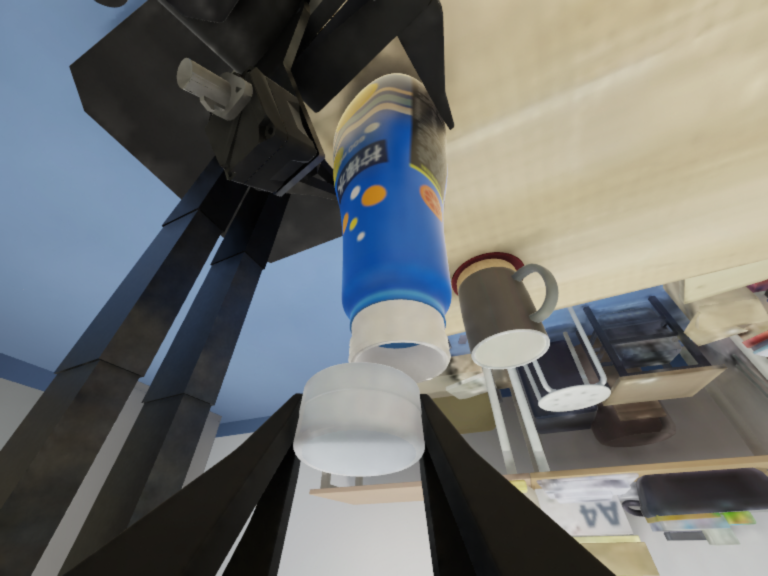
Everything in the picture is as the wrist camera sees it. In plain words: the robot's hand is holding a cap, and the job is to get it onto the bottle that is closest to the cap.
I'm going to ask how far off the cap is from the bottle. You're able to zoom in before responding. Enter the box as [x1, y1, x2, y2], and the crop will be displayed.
[210, 240, 500, 530]
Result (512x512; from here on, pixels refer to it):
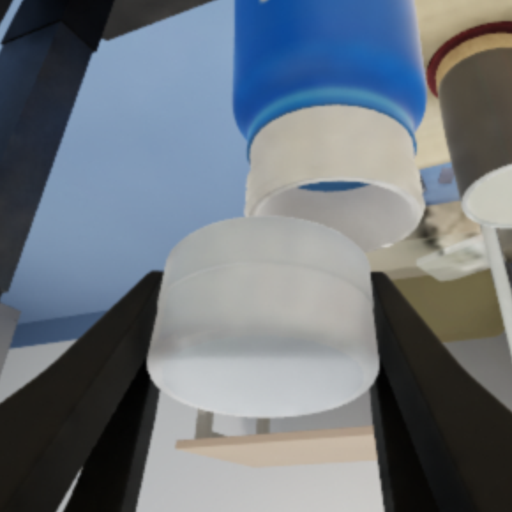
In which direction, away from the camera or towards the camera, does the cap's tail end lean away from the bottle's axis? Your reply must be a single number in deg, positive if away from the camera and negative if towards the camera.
-8
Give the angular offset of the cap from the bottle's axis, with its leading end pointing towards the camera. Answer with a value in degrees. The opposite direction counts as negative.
-8
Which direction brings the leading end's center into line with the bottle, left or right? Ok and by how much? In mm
right, 13 mm
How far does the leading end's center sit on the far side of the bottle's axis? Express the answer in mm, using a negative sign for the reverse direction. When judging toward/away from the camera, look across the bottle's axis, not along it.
11
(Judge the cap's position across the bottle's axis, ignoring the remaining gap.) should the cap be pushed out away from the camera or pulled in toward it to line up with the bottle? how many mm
pulled in toward the camera, 11 mm
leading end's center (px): x=268, y=274
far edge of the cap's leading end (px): x=272, y=321
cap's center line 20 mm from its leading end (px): x=263, y=379
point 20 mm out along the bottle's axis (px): x=340, y=329
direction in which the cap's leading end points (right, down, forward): [-0.01, -0.65, 0.76]
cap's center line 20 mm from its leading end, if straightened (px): x=264, y=384
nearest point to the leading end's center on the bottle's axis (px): x=336, y=250
